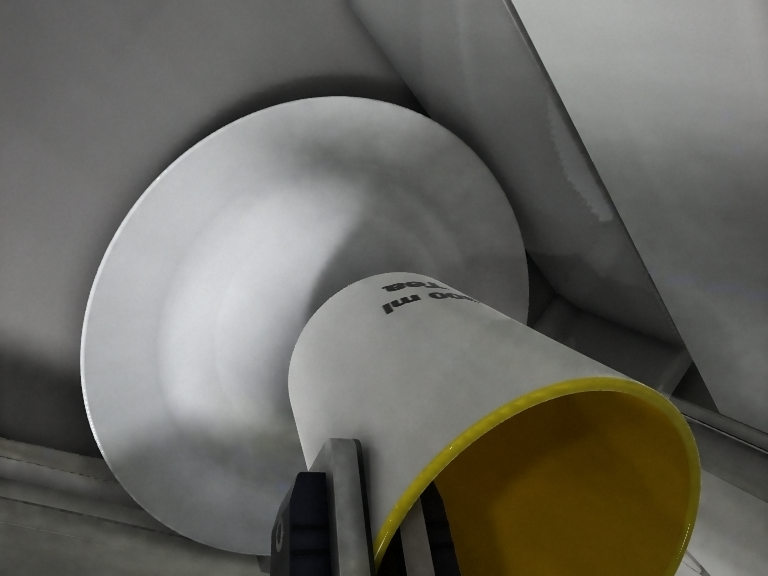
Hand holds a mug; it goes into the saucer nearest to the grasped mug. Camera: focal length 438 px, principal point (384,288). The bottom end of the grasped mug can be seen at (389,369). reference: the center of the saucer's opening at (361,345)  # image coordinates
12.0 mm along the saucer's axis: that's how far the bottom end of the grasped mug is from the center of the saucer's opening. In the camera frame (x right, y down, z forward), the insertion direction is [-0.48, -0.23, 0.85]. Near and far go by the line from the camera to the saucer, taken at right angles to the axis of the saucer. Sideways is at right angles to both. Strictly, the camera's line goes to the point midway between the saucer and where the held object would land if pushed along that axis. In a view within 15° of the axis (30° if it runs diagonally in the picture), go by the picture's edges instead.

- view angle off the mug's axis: 32°
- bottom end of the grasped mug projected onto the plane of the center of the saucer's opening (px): (375,358)

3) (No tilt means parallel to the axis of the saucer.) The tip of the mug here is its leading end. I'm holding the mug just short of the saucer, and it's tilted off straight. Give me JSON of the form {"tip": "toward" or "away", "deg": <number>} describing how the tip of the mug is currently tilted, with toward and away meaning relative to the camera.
{"tip": "away", "deg": 6}

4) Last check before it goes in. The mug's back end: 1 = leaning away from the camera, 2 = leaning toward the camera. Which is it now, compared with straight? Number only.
2

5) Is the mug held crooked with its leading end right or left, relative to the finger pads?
left

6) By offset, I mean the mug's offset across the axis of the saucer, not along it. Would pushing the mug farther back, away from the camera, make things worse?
Yes

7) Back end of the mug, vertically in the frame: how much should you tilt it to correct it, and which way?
7°, up
